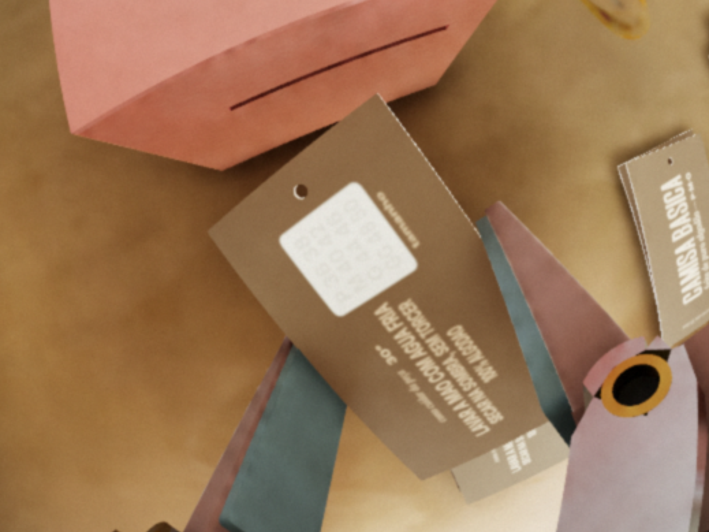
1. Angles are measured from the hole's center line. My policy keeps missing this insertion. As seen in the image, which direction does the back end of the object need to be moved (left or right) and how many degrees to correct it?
Left, 14 degrees
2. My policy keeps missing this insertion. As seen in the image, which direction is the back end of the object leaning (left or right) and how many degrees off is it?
Right, 14 degrees
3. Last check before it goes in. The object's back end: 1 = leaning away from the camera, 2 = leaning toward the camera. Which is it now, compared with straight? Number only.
1
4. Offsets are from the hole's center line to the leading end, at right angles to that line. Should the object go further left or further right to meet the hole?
right
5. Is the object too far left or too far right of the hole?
left
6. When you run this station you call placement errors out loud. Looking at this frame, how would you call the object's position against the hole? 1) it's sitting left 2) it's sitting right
1
